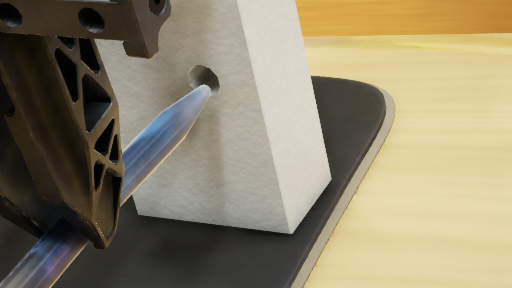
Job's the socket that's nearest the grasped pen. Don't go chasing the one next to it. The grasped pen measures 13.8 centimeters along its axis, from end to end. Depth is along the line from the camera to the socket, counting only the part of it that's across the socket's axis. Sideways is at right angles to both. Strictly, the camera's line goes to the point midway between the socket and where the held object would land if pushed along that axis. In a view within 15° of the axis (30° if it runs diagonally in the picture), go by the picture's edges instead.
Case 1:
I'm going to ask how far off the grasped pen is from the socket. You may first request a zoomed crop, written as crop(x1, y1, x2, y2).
crop(120, 50, 270, 200)
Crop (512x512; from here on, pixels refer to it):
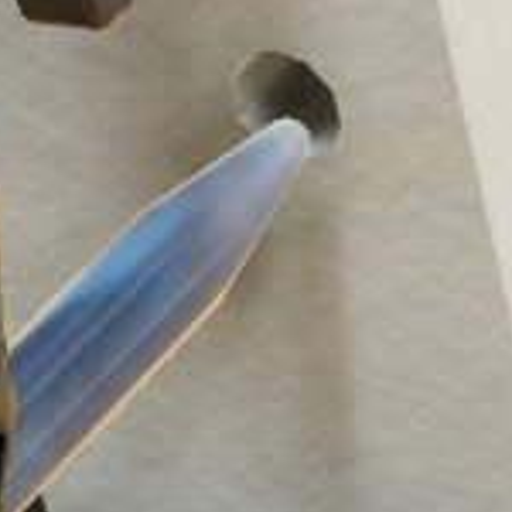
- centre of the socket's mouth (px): [284, 105]
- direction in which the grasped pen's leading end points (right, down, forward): [0.43, -0.54, 0.72]
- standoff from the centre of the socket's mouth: 4.3 mm
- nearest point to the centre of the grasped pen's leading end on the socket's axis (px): [261, 130]
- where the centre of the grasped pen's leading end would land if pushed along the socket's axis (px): [315, 112]
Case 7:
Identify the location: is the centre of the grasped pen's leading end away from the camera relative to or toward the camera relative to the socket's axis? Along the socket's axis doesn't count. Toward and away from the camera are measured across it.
toward
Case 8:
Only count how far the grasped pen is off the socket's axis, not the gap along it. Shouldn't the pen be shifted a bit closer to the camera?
No
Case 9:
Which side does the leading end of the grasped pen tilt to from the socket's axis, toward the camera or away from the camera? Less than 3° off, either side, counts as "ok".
ok
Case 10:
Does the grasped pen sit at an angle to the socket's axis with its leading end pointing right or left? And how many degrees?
0°
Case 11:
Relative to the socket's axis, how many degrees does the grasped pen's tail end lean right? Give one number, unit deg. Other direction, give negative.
0
